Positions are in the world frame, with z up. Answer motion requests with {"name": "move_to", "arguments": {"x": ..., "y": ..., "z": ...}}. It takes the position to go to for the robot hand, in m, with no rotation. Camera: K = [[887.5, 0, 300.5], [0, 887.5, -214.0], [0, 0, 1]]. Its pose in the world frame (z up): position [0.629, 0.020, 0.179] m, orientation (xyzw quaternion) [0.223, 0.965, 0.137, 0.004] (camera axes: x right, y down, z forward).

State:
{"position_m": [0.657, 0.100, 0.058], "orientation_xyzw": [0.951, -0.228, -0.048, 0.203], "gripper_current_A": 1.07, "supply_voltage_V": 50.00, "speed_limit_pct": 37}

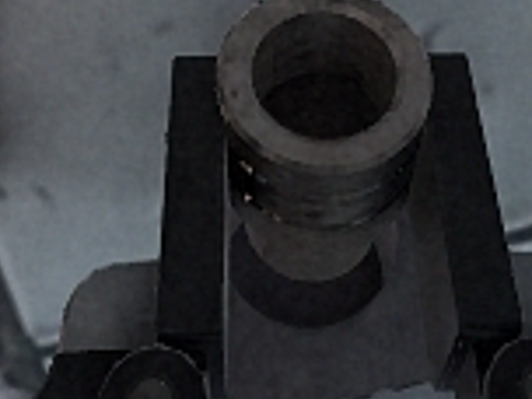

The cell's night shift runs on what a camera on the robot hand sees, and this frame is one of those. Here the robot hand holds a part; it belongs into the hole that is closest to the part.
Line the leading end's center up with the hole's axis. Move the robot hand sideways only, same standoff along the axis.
{"name": "move_to", "arguments": {"x": 0.657, "y": 0.100, "z": 0.058}}

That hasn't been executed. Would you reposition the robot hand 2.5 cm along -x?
{"name": "move_to", "arguments": {"x": 0.632, "y": 0.100, "z": 0.058}}
